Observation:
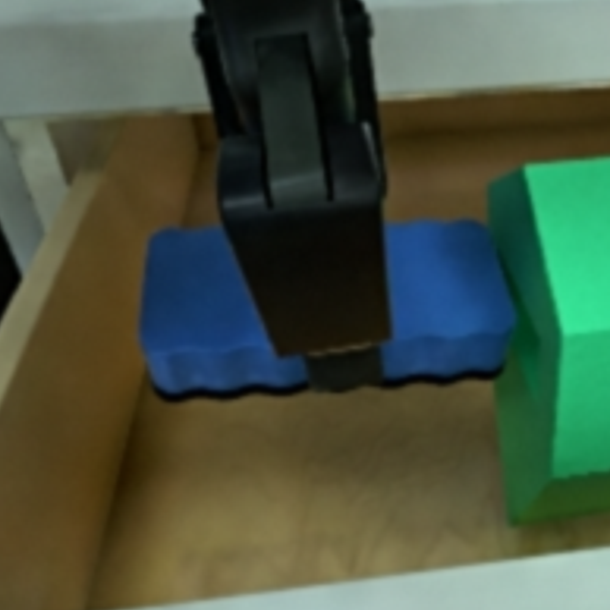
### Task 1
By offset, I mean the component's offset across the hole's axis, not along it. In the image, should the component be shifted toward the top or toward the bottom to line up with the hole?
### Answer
Toward the bottom
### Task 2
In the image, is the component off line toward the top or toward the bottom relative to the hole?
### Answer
Toward the top
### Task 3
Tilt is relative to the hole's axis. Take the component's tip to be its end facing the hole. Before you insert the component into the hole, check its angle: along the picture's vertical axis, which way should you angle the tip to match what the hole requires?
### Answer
Up
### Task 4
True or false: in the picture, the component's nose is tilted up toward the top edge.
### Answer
False
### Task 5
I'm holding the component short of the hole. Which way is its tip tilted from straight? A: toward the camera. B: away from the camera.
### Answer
B
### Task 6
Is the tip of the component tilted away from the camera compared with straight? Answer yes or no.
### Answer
yes
